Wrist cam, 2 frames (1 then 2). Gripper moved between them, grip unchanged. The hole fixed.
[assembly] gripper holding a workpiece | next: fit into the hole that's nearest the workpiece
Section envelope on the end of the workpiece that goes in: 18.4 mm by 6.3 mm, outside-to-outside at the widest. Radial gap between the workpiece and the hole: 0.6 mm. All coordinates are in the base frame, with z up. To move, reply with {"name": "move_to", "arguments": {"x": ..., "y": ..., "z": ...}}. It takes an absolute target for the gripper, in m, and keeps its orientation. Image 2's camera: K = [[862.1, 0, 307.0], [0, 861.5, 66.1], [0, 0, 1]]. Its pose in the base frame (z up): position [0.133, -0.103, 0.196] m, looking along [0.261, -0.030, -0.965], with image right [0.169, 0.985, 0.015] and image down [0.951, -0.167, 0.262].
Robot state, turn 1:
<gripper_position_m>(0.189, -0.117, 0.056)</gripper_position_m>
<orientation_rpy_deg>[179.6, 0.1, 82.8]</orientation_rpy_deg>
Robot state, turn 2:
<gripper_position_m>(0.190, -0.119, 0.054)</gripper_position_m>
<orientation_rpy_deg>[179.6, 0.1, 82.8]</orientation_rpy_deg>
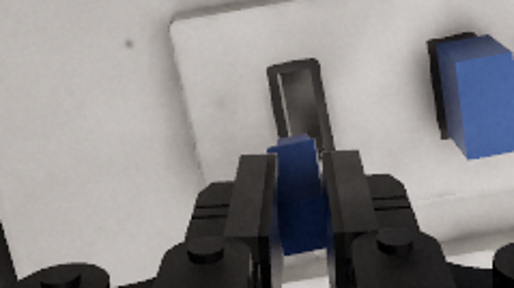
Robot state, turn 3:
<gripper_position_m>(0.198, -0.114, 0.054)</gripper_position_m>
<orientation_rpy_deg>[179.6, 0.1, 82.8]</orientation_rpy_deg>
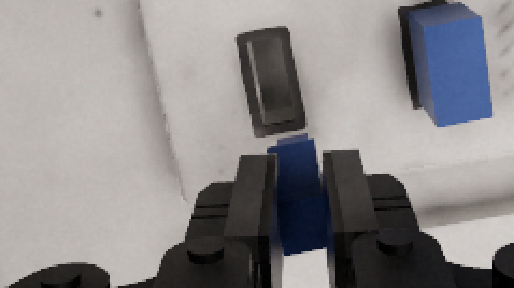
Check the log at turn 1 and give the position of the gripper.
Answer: (0.189, -0.117, 0.056)
